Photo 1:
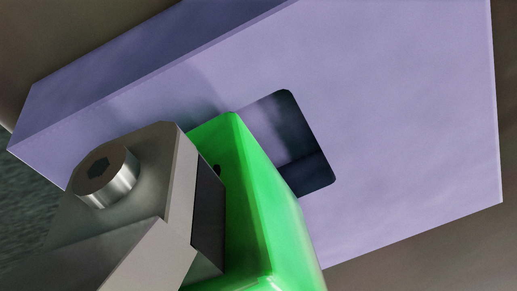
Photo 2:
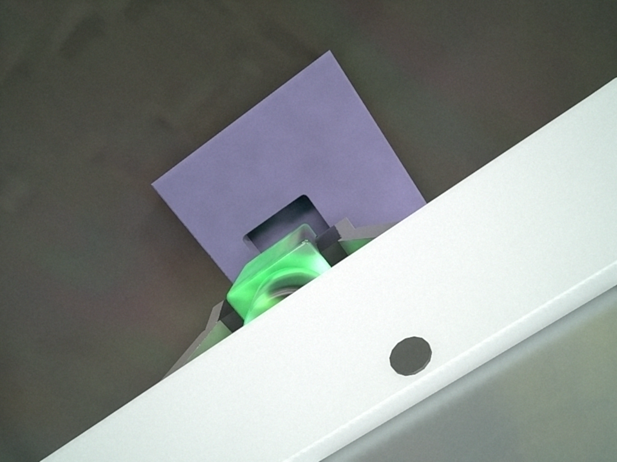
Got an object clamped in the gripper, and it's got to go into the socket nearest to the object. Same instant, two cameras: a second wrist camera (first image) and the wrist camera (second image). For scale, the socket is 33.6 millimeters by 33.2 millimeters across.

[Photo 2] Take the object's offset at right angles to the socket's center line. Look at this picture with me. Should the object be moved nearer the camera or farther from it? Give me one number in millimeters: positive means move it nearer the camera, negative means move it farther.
+10.4 mm
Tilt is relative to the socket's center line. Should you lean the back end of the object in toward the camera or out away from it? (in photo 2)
away
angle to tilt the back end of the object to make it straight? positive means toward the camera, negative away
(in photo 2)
-2°
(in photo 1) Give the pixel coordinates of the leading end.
[203, 191]
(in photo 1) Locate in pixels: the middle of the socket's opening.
[248, 169]
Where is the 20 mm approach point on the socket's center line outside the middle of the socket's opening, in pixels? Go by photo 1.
[262, 245]
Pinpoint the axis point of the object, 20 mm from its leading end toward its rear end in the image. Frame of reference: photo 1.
[213, 275]
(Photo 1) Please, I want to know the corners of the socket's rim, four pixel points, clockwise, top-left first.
[140, 156], [287, 85], [339, 180], [219, 231]
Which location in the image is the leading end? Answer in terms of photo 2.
[297, 274]
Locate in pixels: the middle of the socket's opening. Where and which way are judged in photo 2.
[295, 246]
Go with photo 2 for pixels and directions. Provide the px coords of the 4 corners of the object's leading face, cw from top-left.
[243, 266], [305, 220], [351, 281], [290, 324]
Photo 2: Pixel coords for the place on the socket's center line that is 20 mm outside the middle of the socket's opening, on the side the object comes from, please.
[297, 259]
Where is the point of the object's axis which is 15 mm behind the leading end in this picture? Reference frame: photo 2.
[297, 286]
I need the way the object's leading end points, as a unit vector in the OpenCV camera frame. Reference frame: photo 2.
[-0.02, -0.18, 0.98]
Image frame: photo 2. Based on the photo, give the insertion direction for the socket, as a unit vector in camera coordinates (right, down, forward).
[-0.06, -0.20, 0.98]
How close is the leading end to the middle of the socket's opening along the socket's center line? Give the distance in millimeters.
5.9 mm
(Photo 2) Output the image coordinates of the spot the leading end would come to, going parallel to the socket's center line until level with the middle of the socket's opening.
[297, 269]
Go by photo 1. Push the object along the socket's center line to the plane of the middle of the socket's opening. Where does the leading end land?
[201, 171]
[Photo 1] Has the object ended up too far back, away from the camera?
No
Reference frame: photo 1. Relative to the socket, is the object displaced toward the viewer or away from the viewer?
Toward the viewer
